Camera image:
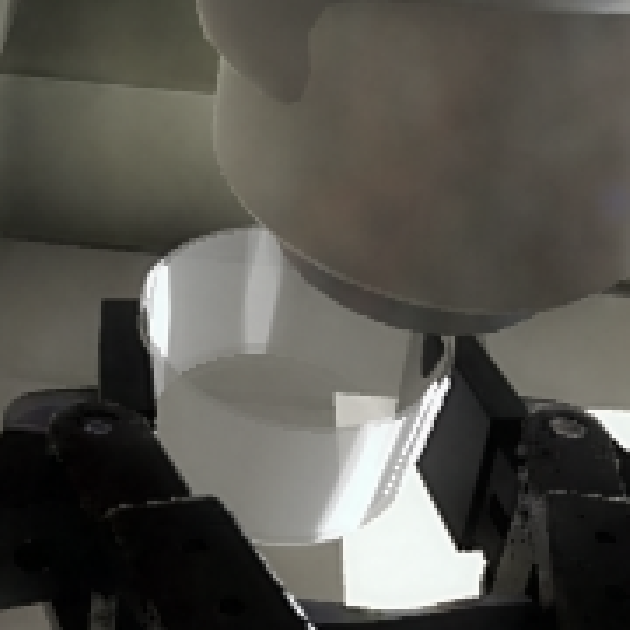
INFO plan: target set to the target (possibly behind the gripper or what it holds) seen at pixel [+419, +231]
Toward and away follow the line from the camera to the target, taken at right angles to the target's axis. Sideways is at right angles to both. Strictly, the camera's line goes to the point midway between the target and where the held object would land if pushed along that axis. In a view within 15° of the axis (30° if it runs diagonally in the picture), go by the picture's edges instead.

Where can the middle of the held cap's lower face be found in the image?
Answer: [299, 316]
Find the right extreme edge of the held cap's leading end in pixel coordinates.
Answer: [456, 353]
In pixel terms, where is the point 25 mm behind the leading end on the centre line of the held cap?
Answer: [273, 438]
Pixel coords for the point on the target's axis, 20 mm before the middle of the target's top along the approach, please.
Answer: [387, 340]
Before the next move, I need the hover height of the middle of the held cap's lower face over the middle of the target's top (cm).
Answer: 1.8 cm
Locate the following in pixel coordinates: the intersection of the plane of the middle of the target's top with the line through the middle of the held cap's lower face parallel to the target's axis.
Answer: [321, 215]
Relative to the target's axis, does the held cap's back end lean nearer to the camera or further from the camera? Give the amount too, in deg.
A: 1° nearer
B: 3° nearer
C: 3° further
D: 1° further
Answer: B
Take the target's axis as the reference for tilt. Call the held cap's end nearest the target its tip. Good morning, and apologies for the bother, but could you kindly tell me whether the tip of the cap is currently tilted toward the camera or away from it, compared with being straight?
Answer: Away
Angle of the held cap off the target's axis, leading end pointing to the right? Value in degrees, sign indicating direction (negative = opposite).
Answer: -1
